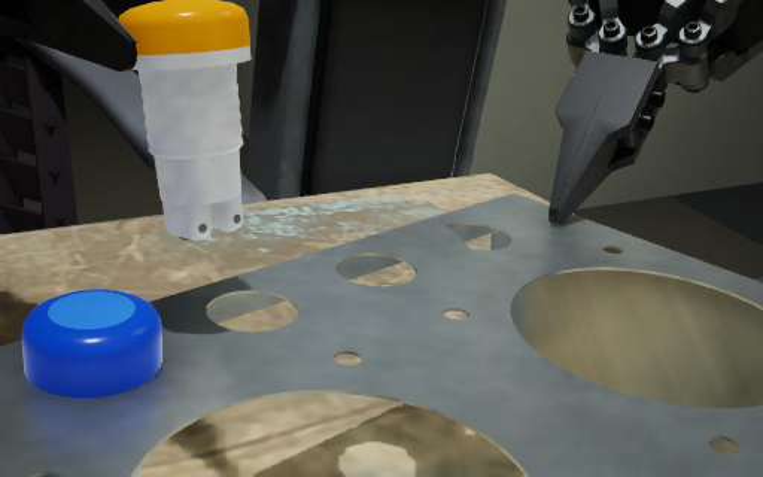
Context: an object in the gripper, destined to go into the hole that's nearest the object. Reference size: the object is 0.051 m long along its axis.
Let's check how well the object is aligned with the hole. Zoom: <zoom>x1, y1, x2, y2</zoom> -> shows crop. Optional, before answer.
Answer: <zoom>0, 0, 450, 450</zoom>
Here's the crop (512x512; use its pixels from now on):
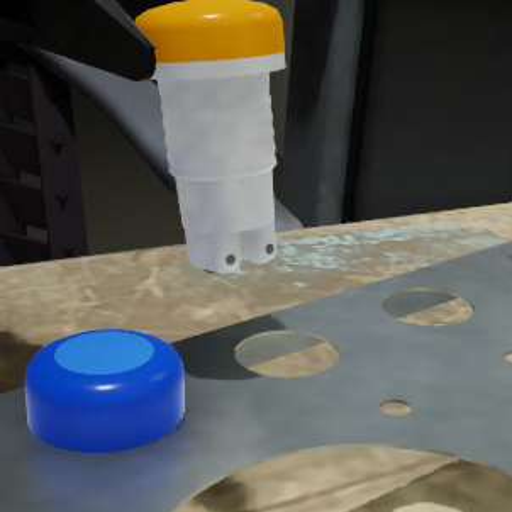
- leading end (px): (233, 265)
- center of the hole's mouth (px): (287, 352)
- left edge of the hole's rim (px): (234, 352)
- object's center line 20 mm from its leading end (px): (223, 165)
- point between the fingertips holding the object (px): (220, 52)
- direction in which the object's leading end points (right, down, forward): [0.05, 0.96, 0.28]
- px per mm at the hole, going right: 4.9
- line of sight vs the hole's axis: 63 degrees
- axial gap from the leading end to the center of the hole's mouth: 2.02 cm
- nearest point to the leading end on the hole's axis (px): (289, 262)
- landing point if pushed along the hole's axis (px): (233, 357)
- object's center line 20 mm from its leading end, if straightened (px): (234, 167)
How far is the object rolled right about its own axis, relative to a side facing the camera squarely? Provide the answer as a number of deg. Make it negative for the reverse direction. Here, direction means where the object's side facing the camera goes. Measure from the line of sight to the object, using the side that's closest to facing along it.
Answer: +34
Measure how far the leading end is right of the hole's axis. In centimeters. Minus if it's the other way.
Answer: -1.09
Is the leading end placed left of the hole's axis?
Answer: yes
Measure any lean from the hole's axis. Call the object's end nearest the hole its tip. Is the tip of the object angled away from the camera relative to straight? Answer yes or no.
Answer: no
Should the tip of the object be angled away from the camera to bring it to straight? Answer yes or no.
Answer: yes
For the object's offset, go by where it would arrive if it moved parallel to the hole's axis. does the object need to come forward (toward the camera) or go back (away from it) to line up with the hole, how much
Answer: back, 2.3 mm
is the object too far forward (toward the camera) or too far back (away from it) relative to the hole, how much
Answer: too far forward, 2.3 mm
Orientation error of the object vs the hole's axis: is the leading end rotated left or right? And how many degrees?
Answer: 6 degrees right
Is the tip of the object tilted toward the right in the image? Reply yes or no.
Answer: yes
